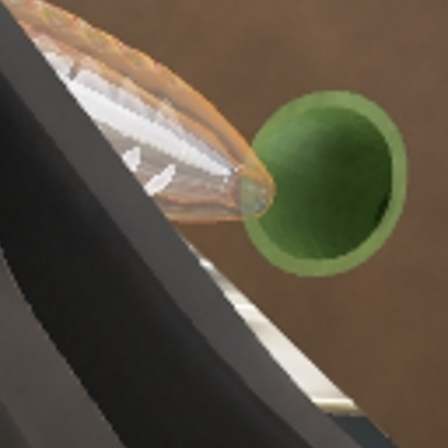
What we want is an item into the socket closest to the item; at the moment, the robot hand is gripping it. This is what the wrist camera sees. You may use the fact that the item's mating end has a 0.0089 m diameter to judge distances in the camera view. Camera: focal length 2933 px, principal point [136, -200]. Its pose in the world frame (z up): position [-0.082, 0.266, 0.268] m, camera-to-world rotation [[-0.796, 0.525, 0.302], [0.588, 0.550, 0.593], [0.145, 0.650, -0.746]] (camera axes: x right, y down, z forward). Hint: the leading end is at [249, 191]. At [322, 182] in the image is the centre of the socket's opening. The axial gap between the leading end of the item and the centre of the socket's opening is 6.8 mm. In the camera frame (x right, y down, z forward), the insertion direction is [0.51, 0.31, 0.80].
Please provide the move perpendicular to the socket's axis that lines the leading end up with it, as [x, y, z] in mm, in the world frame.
[-2.2, -0.3, -1.0]

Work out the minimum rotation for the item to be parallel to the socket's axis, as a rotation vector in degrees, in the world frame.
[3, 1, 3]

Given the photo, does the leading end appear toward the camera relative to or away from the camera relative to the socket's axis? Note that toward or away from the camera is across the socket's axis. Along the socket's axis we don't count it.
away

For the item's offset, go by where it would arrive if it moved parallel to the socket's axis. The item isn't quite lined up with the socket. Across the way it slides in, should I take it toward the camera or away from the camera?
toward

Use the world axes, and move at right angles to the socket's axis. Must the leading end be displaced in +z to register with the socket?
no

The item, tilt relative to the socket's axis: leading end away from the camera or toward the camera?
away

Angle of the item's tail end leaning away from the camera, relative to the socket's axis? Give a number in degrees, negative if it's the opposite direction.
-4
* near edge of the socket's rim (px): [386, 210]
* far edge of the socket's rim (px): [260, 155]
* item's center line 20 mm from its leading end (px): [104, 124]
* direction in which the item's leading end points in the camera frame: [0.44, 0.30, 0.84]
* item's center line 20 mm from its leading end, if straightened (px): [81, 119]
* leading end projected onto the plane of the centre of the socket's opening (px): [300, 213]
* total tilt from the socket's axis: 5 degrees
